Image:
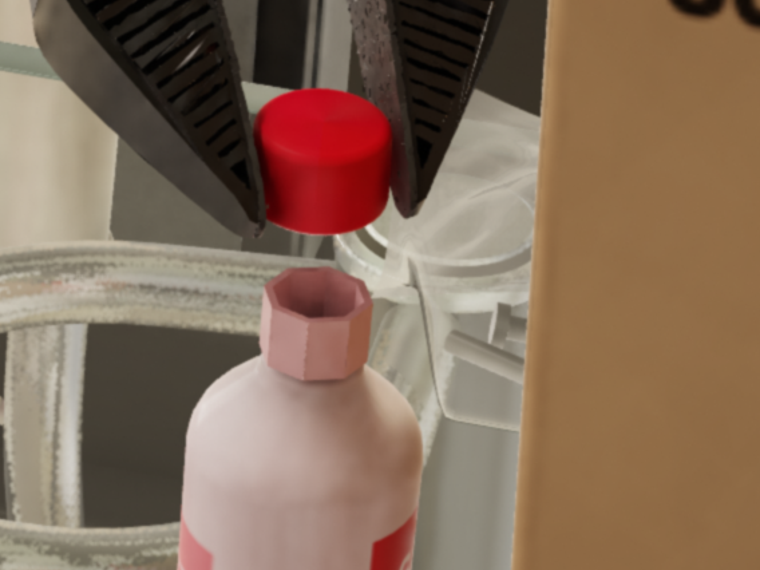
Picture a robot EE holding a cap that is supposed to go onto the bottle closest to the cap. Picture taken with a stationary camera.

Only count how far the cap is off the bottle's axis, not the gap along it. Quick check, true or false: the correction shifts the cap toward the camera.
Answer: True

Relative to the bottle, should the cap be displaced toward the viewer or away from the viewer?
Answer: Toward the viewer

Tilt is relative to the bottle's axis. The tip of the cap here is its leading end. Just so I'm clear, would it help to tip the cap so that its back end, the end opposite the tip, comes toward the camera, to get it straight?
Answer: No

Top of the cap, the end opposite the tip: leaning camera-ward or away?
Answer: Camera-ward

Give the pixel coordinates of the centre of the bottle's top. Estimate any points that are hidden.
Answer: (319, 294)

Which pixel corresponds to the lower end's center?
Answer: (317, 198)

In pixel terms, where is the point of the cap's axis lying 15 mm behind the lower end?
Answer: (323, 124)

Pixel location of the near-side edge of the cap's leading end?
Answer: (313, 239)

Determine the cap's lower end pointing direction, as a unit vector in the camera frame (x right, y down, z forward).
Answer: [-0.09, 0.82, 0.57]

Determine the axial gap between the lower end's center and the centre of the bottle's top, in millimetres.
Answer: 17.1 mm

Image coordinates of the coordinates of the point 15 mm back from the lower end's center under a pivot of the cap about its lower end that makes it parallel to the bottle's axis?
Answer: (323, 121)

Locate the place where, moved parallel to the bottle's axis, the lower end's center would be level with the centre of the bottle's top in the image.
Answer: (310, 284)

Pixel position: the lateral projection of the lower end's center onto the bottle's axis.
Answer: (326, 208)
